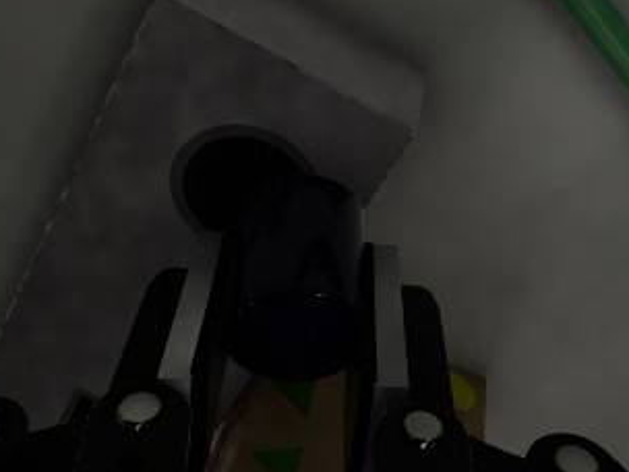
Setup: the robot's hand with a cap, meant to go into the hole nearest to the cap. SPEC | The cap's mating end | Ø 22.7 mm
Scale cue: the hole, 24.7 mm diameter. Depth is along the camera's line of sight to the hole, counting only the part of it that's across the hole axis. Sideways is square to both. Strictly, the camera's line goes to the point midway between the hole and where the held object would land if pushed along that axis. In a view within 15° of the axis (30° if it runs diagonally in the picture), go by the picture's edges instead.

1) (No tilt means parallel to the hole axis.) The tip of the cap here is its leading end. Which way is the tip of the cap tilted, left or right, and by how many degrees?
Left, 11 degrees

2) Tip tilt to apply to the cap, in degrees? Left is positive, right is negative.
-11°

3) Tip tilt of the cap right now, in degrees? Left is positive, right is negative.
+11°

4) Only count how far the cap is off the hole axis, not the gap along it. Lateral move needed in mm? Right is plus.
-11.7 mm

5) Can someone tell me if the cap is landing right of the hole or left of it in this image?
It's landing right of it.

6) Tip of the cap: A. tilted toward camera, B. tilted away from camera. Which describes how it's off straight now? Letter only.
A

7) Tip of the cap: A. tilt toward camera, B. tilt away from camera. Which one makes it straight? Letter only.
B
